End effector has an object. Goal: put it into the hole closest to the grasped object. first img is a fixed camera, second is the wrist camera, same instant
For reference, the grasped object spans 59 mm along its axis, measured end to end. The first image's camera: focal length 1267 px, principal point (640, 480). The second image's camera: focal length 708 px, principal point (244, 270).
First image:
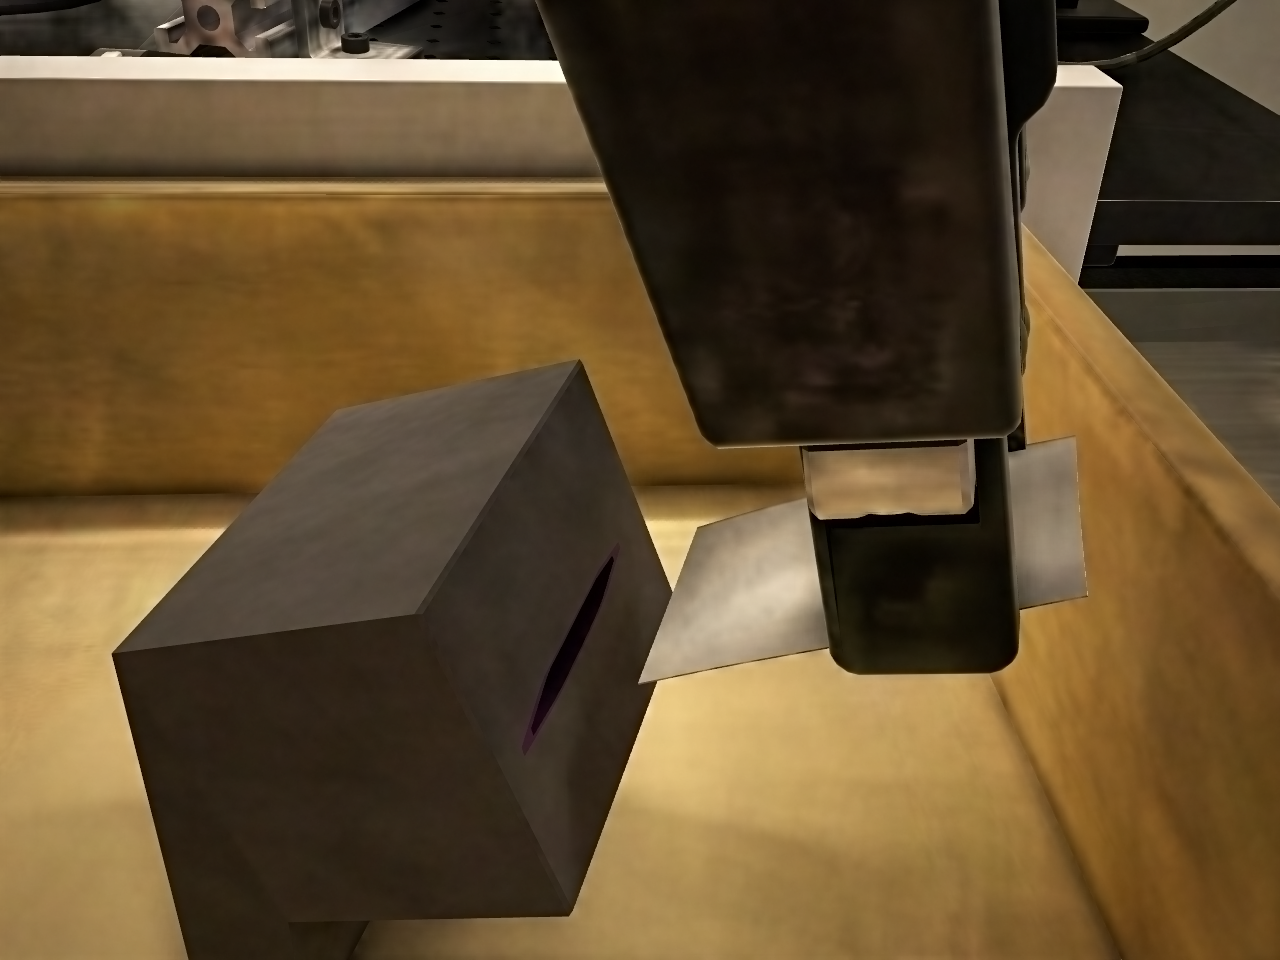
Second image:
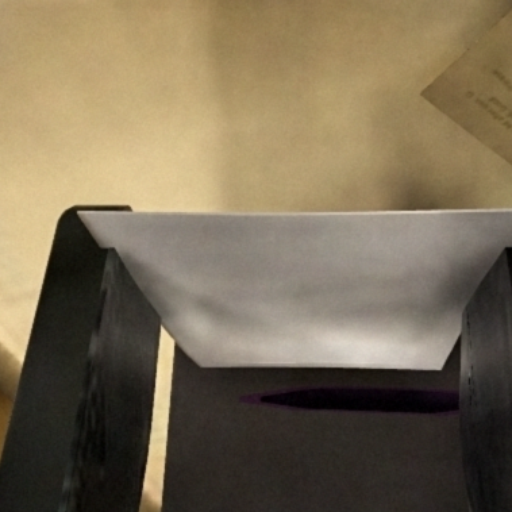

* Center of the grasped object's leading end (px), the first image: (667, 600)
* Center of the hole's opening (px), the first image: (576, 637)
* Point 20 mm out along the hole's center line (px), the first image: (708, 622)
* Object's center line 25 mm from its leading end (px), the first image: (830, 562)
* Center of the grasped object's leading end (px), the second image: (318, 367)
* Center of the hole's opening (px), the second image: (374, 399)
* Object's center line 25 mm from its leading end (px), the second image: (311, 324)
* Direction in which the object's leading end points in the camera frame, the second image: [0.13, 0.34, 0.93]
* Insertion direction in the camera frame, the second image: [0.09, 0.43, 0.90]
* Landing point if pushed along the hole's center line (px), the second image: (318, 386)
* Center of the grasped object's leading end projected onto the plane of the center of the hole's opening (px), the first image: (600, 609)

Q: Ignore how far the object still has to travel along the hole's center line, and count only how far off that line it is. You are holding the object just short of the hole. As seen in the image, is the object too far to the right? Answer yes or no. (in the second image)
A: No

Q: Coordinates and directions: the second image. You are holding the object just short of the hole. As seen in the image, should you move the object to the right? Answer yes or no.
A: Yes

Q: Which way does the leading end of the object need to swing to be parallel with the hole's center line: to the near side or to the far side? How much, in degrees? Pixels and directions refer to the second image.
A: 6° to the near side

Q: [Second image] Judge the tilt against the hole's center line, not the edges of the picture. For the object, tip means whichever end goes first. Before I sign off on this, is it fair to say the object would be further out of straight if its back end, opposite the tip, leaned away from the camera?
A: No

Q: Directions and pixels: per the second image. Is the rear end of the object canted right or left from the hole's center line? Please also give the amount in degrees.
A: 2° left

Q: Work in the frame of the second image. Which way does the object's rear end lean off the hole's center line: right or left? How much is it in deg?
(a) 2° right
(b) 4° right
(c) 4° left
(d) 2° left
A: d

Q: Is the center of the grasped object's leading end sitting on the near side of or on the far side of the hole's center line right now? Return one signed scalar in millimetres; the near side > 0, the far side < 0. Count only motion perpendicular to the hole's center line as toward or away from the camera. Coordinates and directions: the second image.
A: -0.6

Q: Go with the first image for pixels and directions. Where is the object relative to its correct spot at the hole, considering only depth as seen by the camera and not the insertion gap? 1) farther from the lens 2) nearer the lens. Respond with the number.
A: 1

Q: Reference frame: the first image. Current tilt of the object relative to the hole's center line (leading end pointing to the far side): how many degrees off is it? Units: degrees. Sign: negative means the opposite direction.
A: +1
